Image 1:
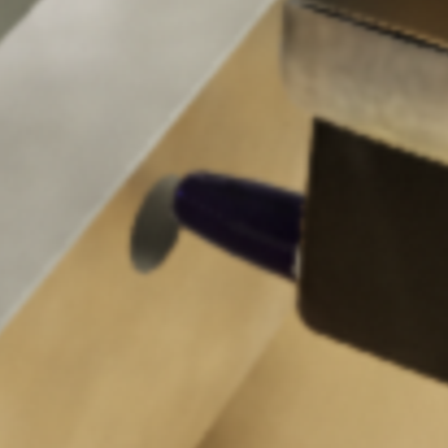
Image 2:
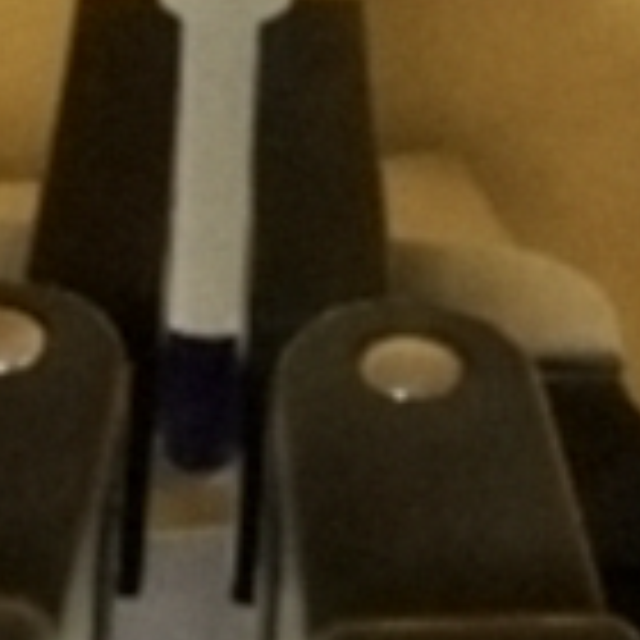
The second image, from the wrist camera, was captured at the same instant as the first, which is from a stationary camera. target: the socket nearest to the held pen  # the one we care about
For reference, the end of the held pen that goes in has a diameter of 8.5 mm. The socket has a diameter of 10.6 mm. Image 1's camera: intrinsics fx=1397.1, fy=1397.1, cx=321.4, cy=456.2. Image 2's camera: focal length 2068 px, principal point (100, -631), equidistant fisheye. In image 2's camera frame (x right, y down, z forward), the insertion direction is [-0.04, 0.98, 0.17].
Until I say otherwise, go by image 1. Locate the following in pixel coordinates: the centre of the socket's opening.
(158, 224)
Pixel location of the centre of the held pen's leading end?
(180, 194)
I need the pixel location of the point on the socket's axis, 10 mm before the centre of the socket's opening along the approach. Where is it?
(243, 257)
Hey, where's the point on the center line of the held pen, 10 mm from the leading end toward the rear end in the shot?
(269, 227)
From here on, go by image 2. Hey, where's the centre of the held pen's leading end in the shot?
(198, 462)
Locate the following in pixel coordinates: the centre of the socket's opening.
(174, 447)
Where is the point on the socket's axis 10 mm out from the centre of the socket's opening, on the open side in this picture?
(182, 345)
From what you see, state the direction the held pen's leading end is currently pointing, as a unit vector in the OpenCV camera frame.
[-0.03, 0.98, 0.17]
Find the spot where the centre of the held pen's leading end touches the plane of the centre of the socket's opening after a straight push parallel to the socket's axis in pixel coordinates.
(195, 499)
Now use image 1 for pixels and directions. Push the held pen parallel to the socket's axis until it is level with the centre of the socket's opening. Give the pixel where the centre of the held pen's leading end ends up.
(148, 182)
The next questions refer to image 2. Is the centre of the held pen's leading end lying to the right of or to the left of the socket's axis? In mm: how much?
2 mm right
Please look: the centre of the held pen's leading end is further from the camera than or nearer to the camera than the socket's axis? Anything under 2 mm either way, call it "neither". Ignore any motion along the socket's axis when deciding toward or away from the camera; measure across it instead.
nearer
